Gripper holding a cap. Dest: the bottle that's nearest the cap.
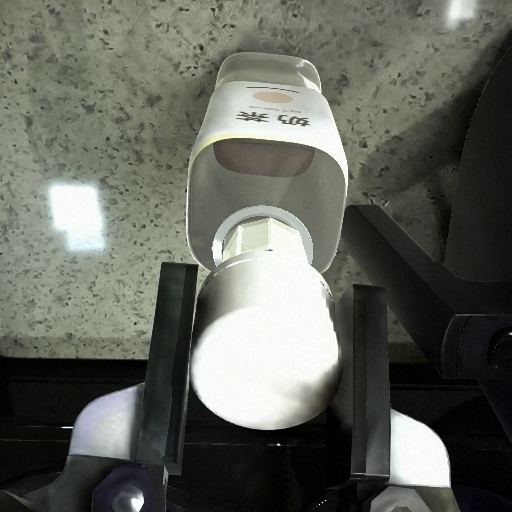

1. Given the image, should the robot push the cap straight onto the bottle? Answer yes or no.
No. Move the cap 14.6 mm farther from the camera. Then push it straight on.
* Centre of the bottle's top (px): (265, 285)
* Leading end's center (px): (265, 309)
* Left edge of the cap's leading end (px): (195, 310)
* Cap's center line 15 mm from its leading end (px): (265, 350)
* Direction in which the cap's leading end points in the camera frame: [0.01, -0.48, 0.88]
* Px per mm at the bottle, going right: 3.5
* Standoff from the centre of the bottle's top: 35.2 mm
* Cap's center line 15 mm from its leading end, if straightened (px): (266, 349)
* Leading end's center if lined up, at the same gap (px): (267, 361)
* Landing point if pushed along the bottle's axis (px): (264, 240)
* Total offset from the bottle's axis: 14.6 mm
